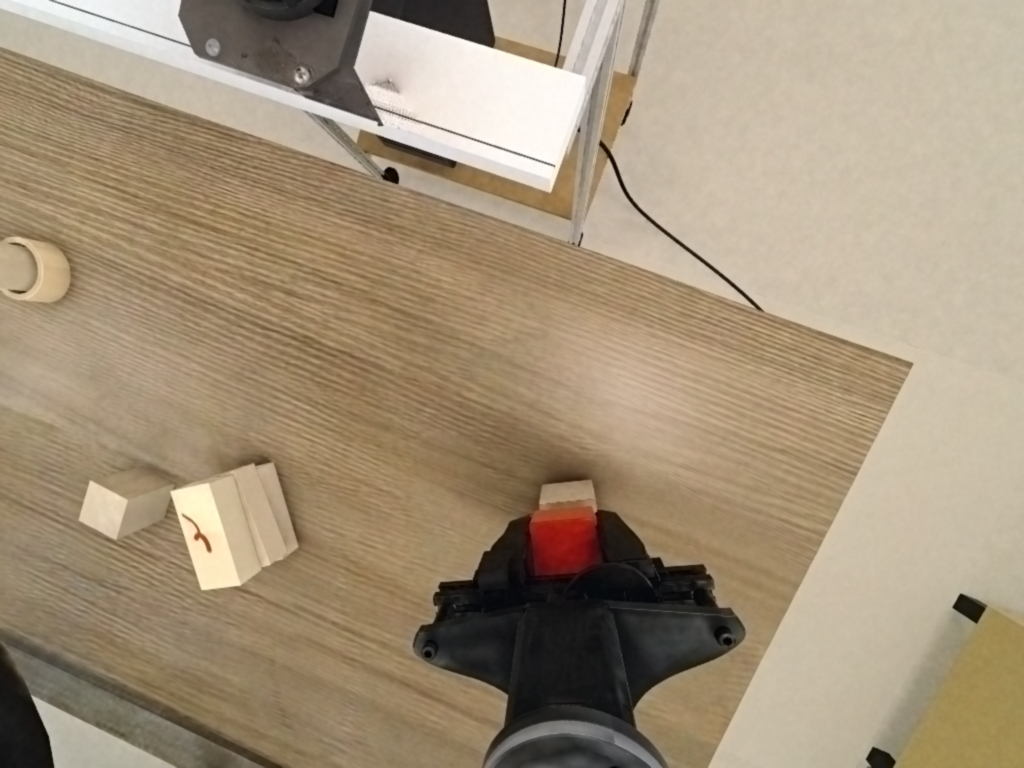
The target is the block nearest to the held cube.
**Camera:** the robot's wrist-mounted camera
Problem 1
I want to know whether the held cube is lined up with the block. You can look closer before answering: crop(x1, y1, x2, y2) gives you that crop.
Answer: crop(490, 470, 620, 600)
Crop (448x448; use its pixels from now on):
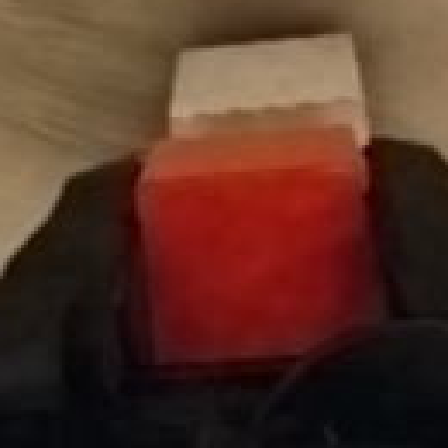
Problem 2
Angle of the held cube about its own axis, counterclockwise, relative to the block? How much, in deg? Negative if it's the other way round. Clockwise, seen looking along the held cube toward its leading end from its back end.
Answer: -1
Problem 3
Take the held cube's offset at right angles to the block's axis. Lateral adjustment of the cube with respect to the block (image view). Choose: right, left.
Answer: Right
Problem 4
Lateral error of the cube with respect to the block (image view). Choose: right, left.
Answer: Left
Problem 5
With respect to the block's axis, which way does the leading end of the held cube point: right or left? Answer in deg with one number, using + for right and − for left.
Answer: 1
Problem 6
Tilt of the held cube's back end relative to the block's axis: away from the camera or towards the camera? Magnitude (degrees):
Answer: towards, 14°
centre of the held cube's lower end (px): (264, 231)
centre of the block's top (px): (277, 195)
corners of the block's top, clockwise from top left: (167, 116), (364, 97), (389, 275), (193, 290)
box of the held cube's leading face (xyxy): [153, 122, 380, 340]
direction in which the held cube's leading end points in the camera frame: [0.15, 0.15, 0.98]
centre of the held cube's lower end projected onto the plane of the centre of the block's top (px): (263, 195)
